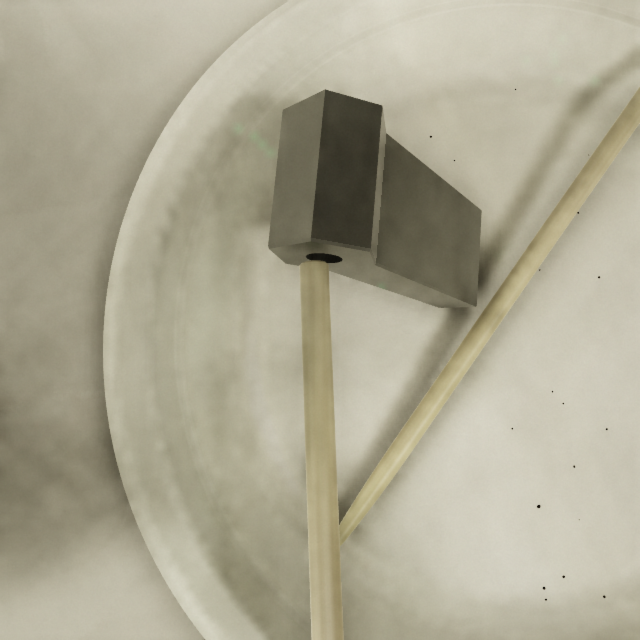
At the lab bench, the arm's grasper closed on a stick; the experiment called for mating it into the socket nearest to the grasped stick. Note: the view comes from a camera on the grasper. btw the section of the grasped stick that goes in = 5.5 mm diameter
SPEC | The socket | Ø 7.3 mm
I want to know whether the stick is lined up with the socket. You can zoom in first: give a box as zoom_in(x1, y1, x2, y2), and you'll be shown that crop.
zoom_in(220, 220, 390, 390)
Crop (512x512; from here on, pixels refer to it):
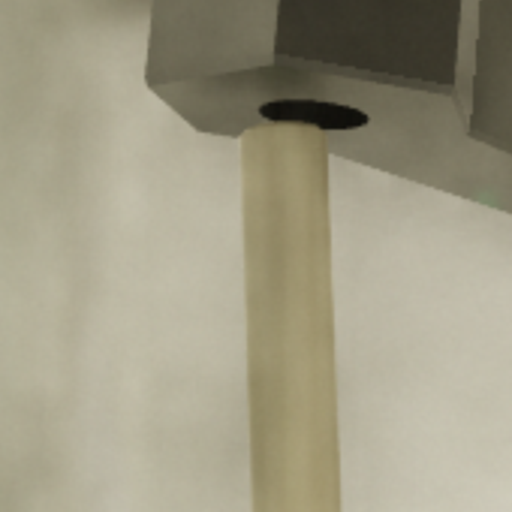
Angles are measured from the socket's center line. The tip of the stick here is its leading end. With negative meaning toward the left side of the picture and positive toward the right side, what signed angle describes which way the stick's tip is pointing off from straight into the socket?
-7°
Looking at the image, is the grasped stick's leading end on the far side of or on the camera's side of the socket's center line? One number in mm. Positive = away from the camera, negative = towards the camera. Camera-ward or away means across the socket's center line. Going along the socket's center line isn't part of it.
-4.9
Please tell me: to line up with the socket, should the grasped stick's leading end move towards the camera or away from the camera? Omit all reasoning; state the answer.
Away
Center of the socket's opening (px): (313, 115)
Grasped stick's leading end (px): (282, 129)
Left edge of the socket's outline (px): (257, 110)
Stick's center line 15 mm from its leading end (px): (291, 370)
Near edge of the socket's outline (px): (315, 100)
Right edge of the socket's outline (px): (369, 120)
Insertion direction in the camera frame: [0.09, -0.99, 0.12]
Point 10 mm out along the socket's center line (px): (299, 264)
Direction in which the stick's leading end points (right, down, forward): [-0.04, -0.99, 0.11]
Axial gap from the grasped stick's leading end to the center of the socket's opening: 2.4 mm
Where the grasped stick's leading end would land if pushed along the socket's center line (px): (286, 92)
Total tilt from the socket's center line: 7°
